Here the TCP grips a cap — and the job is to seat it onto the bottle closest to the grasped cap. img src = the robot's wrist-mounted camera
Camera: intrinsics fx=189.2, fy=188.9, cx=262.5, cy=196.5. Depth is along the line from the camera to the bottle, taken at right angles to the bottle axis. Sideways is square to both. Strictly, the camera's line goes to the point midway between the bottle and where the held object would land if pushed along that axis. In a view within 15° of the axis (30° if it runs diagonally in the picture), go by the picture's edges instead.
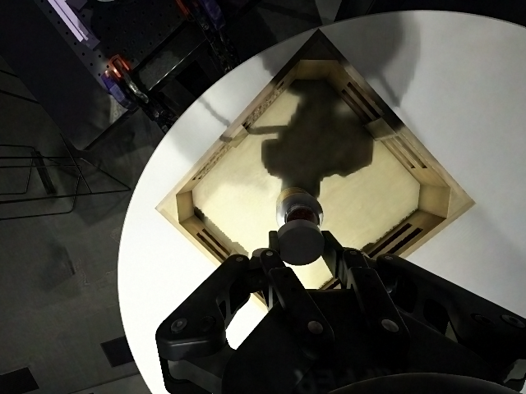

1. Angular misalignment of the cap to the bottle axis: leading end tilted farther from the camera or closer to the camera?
closer
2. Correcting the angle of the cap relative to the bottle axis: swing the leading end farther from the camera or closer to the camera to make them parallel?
farther
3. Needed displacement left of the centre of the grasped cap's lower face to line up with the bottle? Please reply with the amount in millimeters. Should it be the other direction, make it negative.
-9.5
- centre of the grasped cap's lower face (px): (298, 239)
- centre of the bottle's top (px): (302, 223)
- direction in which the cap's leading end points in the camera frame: [0.00, -0.41, 0.91]
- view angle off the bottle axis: 19 deg
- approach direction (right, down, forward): [0.07, -0.16, 0.99]
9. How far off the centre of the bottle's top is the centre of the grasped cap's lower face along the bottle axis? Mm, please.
Unclear at this size: probably 27 to 49 mm. A closer look would settle it.
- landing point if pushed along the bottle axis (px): (294, 225)
